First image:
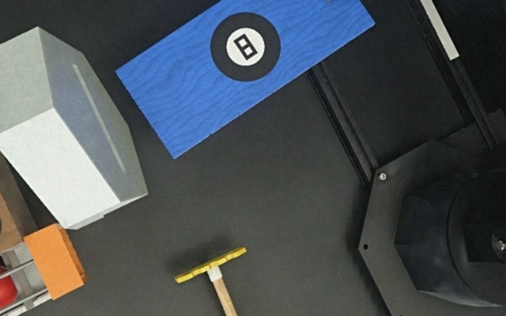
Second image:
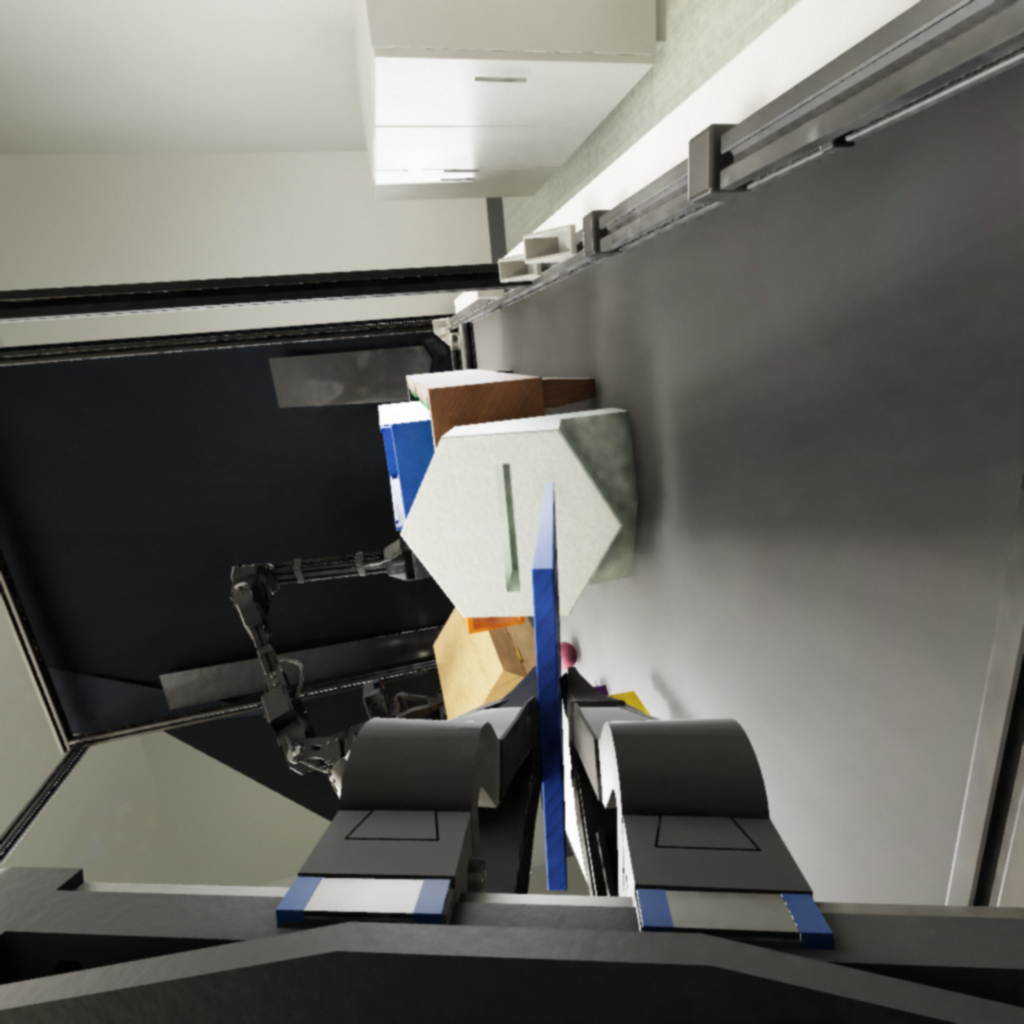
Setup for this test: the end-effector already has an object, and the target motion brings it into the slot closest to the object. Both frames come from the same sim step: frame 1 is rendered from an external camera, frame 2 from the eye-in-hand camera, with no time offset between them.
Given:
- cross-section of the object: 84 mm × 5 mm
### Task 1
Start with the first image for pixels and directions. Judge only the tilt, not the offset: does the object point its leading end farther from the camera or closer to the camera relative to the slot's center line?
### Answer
closer
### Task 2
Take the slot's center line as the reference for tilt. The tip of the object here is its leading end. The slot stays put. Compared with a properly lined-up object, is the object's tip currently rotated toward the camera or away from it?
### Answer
The tip is rotated 4° toward the camera.
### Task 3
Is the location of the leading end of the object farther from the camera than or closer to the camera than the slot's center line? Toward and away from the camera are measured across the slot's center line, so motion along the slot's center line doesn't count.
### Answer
farther
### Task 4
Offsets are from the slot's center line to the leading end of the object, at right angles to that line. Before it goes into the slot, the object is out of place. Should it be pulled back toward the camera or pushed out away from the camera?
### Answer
Pulled back
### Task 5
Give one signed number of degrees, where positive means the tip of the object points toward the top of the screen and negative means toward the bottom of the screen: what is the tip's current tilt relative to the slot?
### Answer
-8
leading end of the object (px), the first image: (144, 115)
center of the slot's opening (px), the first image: (99, 118)
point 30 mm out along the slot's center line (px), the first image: (136, 101)
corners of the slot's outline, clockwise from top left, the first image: (71, 62), (76, 65), (127, 173), (123, 173)
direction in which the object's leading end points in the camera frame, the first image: [-0.83, 0.56, -0.03]
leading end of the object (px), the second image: (552, 551)
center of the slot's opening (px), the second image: (508, 530)
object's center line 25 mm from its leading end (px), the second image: (552, 562)
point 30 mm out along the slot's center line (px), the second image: (502, 547)
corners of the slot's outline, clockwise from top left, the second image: (494, 463), (509, 463), (520, 591), (506, 591)
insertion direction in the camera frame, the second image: [0.11, -0.31, 0.94]
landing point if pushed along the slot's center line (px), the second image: (554, 536)
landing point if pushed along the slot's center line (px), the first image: (115, 128)
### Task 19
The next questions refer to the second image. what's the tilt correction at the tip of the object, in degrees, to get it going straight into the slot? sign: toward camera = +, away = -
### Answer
+9°
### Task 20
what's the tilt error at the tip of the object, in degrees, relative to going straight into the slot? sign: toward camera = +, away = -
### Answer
-9°
